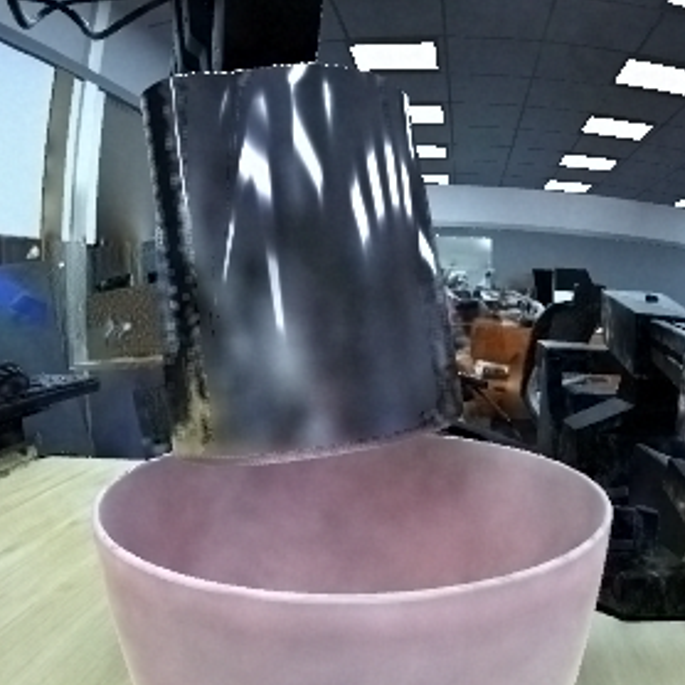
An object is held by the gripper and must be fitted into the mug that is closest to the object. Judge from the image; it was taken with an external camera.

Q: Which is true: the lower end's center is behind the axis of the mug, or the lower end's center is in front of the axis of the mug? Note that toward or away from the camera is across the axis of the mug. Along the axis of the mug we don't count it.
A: Behind

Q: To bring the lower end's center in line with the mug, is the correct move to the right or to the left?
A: Right

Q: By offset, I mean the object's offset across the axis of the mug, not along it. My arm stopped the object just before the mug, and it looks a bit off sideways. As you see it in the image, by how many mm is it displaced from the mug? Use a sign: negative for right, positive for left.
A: +8.3 mm

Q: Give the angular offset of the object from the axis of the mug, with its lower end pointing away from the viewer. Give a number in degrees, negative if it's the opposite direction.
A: -4

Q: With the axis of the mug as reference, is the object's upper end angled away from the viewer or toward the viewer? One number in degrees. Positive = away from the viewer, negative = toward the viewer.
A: 4

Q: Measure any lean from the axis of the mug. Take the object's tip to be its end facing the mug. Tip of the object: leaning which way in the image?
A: Right

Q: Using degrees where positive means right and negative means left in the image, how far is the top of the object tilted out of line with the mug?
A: -8°
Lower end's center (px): [318, 433]
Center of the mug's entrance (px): [352, 480]
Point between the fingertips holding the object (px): [265, 234]
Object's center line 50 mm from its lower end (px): [294, 243]
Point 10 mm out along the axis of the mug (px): [351, 441]
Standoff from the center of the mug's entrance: 9.7 mm
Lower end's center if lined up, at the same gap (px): [351, 442]
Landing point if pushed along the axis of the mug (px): [319, 468]
